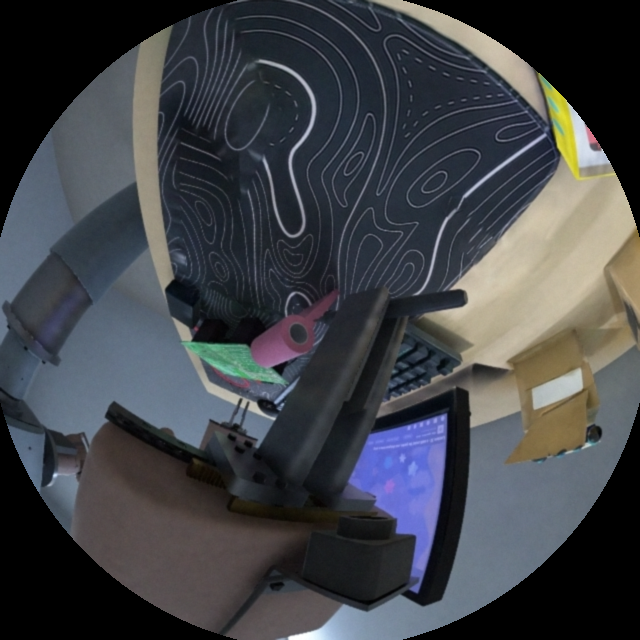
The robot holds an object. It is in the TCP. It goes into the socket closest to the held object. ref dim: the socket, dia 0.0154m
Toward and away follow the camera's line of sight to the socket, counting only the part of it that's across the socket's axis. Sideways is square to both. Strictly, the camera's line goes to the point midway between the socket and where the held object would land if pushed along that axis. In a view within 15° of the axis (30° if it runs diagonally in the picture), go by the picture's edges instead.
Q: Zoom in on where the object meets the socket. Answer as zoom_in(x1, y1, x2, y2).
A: zoom_in(240, 290, 340, 390)
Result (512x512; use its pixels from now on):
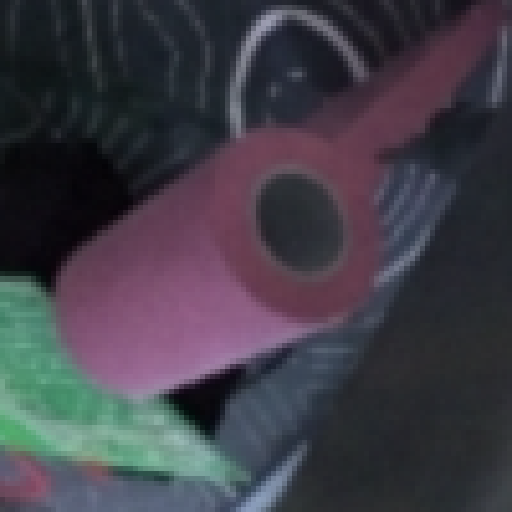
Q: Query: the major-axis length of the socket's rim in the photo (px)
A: 107 px
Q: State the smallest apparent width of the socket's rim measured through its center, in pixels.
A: 82 px
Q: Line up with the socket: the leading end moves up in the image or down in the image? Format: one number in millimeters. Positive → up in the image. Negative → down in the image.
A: -3
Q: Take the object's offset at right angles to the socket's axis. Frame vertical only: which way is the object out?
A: Toward the top
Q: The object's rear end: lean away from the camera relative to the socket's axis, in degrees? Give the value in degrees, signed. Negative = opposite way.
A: -12
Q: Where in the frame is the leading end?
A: [373, 158]
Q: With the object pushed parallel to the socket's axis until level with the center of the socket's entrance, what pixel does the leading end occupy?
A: [286, 207]
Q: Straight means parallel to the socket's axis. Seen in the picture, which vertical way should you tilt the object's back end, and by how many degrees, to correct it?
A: Up, 12°
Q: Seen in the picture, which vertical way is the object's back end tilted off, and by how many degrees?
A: Down, 12°
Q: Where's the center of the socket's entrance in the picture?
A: [301, 222]
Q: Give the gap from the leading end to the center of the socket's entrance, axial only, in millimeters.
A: 21 mm
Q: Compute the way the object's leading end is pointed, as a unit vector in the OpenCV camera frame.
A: [-0.58, 0.09, 0.81]
